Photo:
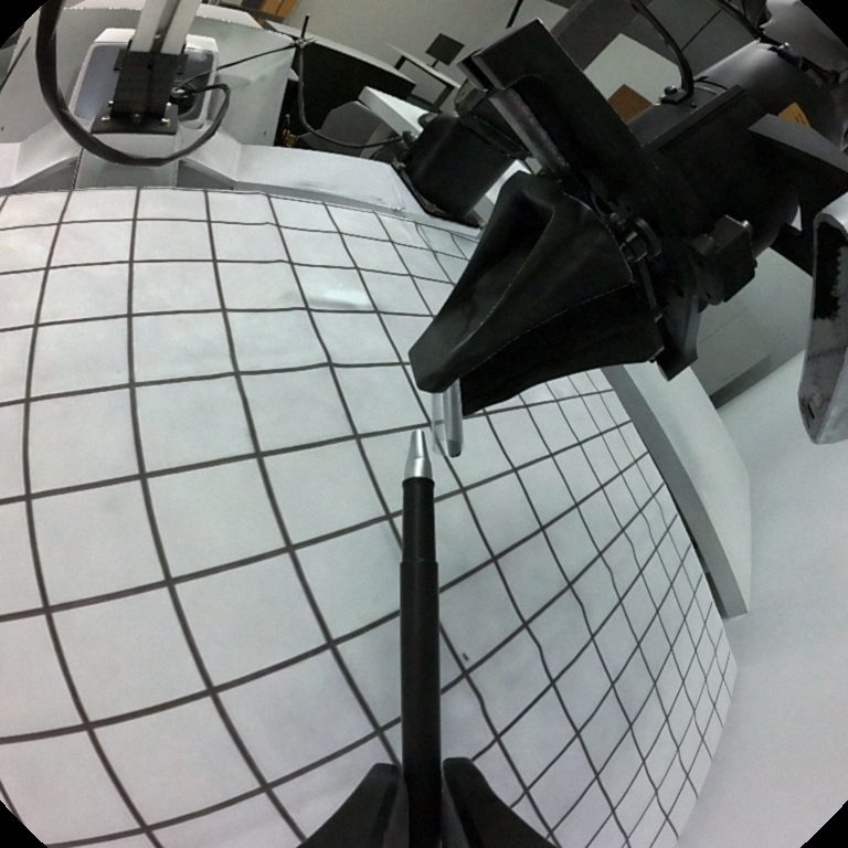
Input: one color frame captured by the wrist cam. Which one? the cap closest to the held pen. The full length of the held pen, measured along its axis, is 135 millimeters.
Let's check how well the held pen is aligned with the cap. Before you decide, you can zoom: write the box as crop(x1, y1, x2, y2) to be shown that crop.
crop(340, 380, 500, 540)
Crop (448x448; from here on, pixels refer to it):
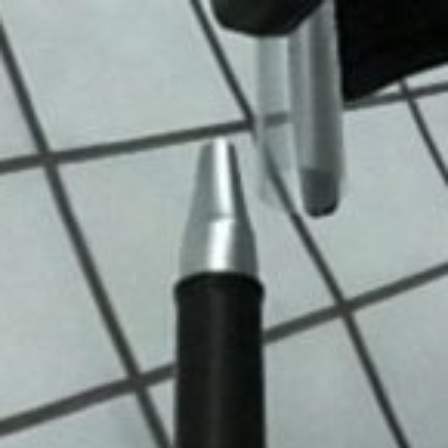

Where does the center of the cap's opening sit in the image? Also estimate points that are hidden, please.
[302, 191]

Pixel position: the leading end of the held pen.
[217, 147]

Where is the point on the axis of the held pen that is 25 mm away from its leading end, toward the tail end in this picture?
[219, 386]

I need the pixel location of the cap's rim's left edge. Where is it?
[260, 193]

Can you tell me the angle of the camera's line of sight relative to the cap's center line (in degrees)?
59°

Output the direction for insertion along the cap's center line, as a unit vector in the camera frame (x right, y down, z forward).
[-0.01, -0.82, 0.58]

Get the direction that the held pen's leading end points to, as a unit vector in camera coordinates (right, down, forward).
[-0.01, -0.85, 0.53]

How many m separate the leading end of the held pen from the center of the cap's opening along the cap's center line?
0.0004 m

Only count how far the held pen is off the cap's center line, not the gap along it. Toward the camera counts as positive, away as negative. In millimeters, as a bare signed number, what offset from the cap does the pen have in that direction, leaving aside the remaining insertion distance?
9.7

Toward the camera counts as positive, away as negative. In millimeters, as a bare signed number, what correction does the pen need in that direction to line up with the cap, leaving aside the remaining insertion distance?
-9.7
